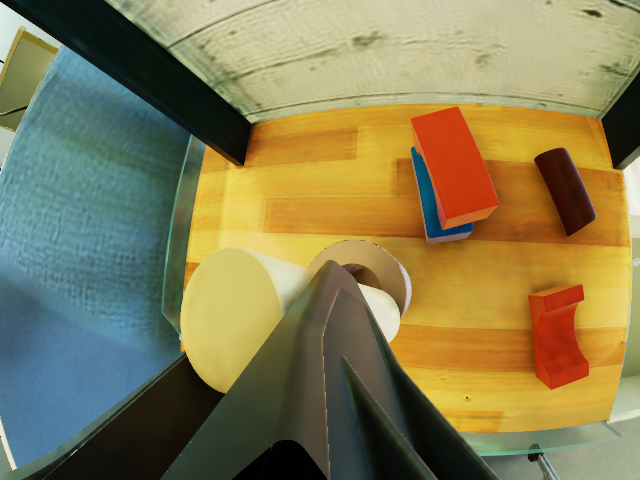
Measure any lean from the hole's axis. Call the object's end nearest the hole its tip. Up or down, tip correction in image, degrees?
Up 5.6°

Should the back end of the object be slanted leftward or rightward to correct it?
It should be slanted rightward.

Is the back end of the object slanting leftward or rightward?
It slants leftward.

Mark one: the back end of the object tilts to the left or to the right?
left

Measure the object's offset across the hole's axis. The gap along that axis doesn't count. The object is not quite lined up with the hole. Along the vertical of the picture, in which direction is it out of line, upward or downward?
Downward

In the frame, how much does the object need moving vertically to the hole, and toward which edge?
11.8 mm, toward the top edge

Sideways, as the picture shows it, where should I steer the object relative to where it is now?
Further left

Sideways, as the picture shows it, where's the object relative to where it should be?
Too far right
